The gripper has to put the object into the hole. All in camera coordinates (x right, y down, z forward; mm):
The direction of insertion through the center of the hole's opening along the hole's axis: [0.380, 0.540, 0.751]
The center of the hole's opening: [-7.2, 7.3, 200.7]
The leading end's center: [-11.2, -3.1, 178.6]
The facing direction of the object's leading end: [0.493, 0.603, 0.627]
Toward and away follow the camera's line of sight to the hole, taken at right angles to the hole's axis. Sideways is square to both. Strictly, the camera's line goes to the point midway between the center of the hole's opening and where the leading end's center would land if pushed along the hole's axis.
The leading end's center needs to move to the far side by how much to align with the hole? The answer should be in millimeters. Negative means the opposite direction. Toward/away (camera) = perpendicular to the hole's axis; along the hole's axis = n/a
6.6

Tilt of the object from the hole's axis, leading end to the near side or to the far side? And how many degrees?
10 deg to the near side

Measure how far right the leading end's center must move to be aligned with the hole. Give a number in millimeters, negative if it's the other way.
-2.2

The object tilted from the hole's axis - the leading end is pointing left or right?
Right
